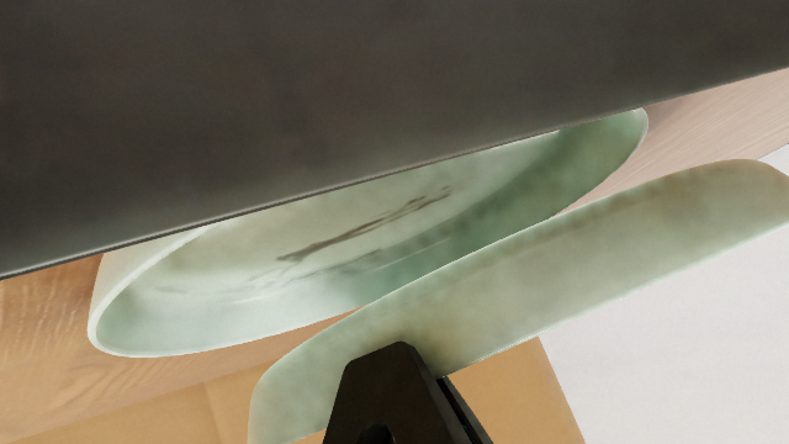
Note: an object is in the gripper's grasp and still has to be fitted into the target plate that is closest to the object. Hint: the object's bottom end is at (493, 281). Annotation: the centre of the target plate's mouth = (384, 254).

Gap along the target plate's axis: 22.1 mm
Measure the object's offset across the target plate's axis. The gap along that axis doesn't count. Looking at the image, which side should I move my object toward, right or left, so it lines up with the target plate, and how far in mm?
Left, 30.7 mm
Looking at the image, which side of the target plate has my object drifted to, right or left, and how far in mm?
Right, 30.7 mm
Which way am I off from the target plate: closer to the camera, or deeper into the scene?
Deeper into the scene.
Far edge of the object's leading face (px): (489, 303)
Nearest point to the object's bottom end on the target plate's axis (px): (409, 314)
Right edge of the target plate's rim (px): (632, 150)
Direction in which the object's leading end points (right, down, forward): [-0.39, -0.88, 0.26]
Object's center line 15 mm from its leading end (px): (513, 322)
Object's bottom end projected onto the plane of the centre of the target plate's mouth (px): (467, 223)
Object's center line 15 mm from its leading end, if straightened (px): (512, 322)
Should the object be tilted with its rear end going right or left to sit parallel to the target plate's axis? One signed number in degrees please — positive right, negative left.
-1
